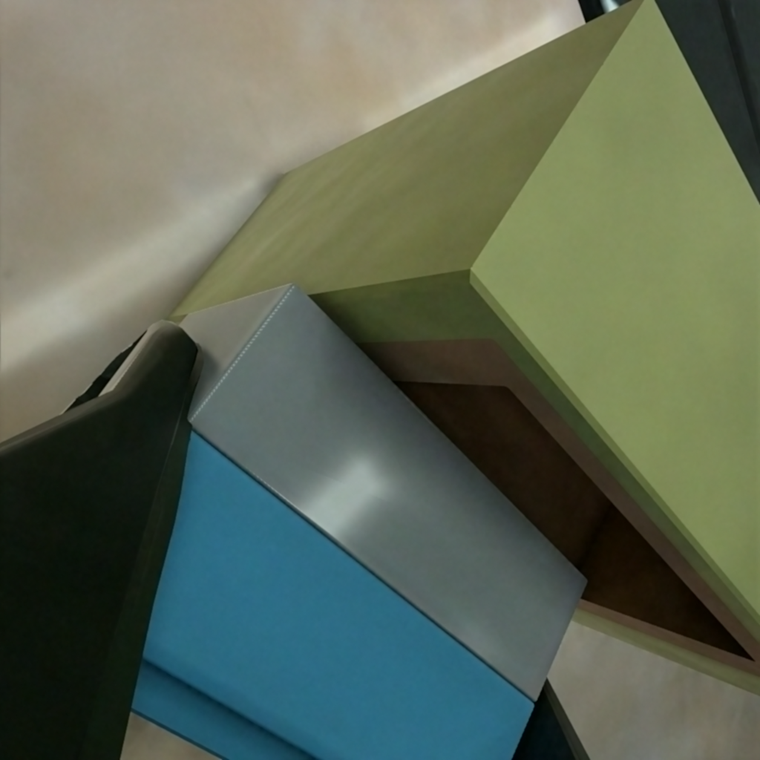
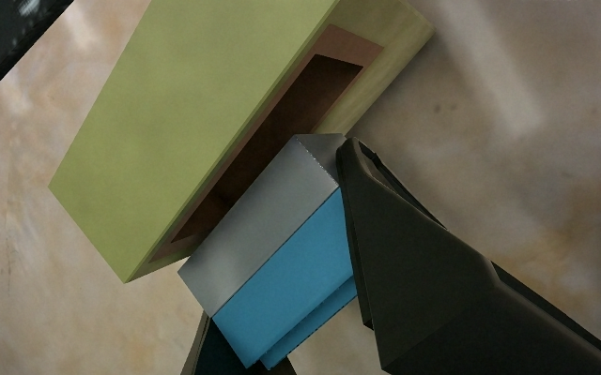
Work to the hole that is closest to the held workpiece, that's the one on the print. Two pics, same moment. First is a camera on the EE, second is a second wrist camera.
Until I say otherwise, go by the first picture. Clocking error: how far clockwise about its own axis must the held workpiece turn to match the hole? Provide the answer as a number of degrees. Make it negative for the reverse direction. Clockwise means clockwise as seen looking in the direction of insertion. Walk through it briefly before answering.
Across its leading end, its midline runs from (233, 299) to (509, 560)
Matched to the hole, that would run from (235, 298) to (507, 559)
So it's rolled about 1° counterclockwise
Answer: 1

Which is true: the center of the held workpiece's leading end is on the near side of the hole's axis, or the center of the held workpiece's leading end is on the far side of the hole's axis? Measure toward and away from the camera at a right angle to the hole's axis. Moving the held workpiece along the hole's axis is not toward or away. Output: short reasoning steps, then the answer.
The first picture: leading end at (391, 448), hole at (546, 521)
The second picture: leading end at (258, 202), hole at (268, 153)
Let g be the gap along the axis, d the offset away from the first picture's camera, and s the offset to the right in the first picture
s ≈ -24.7 mm
In the first picture it looks 1.3 mm out along the axis: 0.96 g + 0.28 d + 0.03 s = 1.3
In the second picture it looks -13.1 mm across the axis (right is positive): 0.91 d + 0.42 s = -13.1
Solving: g = 3.0 mm, d = -3.0 mm
Answer: near side

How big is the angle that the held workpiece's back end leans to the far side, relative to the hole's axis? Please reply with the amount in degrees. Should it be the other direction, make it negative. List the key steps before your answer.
If it were straight, the held workpiece would be seen about 75° from end-on
It's seen about 71° from end-on
Its back end leans 75 - 71 = 4° to the near side, so its leading end points to the far side
Answer: -4

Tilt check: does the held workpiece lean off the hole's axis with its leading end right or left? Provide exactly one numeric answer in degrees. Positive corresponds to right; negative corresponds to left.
-1

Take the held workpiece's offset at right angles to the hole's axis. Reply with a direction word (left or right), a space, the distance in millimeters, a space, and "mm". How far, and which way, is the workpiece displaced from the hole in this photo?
left 24.7 mm

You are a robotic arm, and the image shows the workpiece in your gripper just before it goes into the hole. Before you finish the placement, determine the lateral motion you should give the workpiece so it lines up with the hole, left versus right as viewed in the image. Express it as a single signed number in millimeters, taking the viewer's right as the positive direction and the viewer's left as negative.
+24.7 mm

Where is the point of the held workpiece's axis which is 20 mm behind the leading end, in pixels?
(318, 567)

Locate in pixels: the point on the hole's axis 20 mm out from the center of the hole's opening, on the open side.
(482, 647)

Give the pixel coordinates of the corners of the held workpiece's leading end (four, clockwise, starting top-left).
(188, 312), (294, 280), (589, 580), (446, 544)

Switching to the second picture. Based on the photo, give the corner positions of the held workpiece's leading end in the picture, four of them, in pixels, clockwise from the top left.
(293, 133), (341, 132), (234, 249), (176, 272)

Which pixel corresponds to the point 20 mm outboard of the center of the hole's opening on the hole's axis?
(315, 204)

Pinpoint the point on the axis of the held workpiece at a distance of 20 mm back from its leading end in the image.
(297, 249)

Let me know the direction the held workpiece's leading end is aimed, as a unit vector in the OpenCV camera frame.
[-0.63, -0.74, 0.25]

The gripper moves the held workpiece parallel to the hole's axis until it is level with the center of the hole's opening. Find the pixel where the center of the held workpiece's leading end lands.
(252, 195)

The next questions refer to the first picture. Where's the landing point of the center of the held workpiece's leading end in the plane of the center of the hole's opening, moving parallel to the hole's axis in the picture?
(402, 430)
